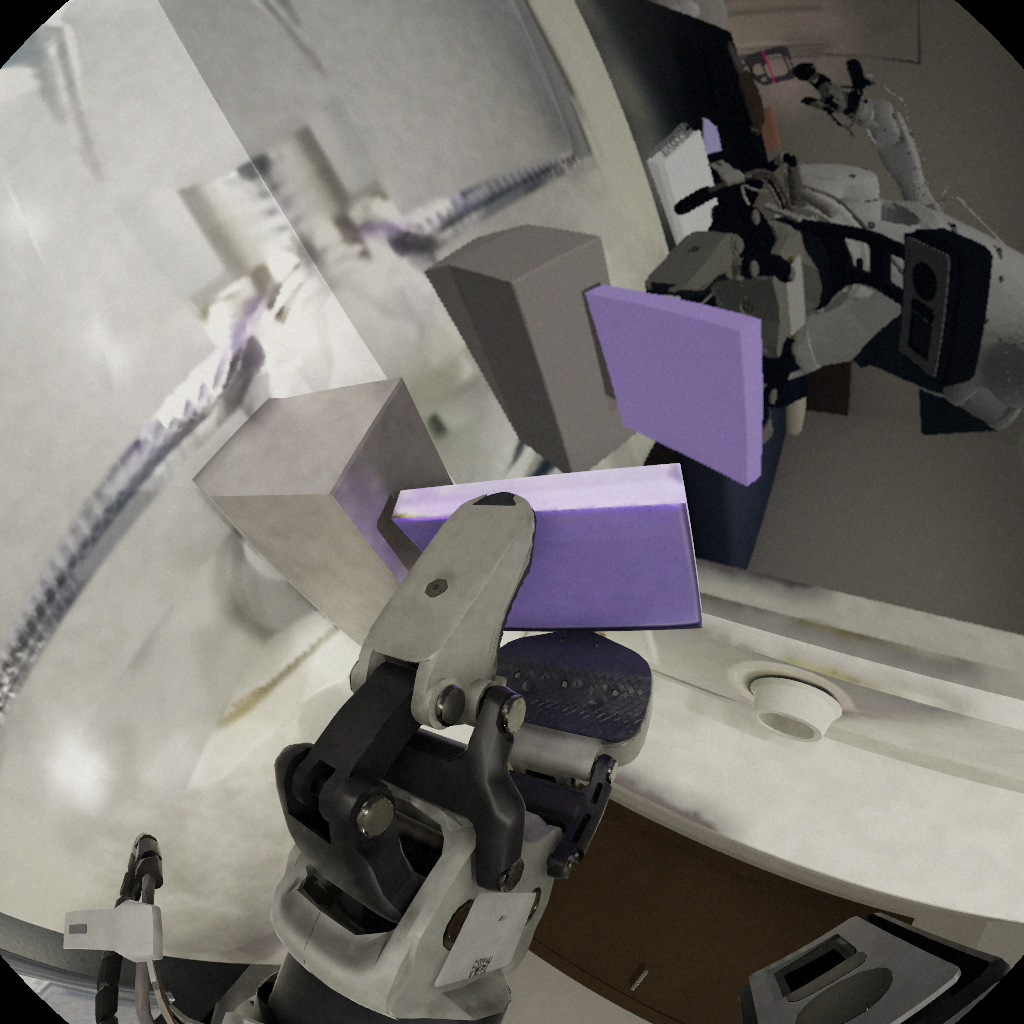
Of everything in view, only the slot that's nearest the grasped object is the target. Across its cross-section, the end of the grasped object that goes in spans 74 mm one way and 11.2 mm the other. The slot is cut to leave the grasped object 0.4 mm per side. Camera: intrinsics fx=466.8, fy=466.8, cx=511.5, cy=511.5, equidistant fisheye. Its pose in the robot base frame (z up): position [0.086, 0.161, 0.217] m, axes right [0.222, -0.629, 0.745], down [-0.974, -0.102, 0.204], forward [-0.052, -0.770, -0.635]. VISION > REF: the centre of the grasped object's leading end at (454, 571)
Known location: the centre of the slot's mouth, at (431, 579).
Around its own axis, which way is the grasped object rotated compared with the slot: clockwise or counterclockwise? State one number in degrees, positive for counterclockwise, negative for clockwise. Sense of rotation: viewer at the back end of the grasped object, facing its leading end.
2.2
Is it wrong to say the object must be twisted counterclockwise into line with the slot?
Yes
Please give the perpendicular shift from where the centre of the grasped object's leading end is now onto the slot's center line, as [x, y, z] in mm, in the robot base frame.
[-3.2, 0.7, 1.0]
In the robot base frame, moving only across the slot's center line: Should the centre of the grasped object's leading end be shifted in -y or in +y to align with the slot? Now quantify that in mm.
+y, 1 mm
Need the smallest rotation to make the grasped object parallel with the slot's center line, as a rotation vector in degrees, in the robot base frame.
[6, -4, -3]
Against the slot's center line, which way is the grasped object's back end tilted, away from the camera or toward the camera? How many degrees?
Toward, 6.7°
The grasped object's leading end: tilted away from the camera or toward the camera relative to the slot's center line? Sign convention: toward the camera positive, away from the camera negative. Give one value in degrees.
-6.7
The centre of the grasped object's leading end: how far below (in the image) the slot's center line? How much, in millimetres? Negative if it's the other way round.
-3
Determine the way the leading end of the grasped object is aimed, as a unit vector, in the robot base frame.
[-0.30, 0.23, -0.92]
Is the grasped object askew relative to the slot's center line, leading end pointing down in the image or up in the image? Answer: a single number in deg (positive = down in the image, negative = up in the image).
4.4
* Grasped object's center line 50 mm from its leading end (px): (598, 566)
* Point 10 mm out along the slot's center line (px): (456, 581)
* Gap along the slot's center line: 9 mm
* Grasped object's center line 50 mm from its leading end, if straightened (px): (602, 579)
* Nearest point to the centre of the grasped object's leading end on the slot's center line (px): (453, 581)
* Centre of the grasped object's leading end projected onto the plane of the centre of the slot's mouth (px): (432, 570)
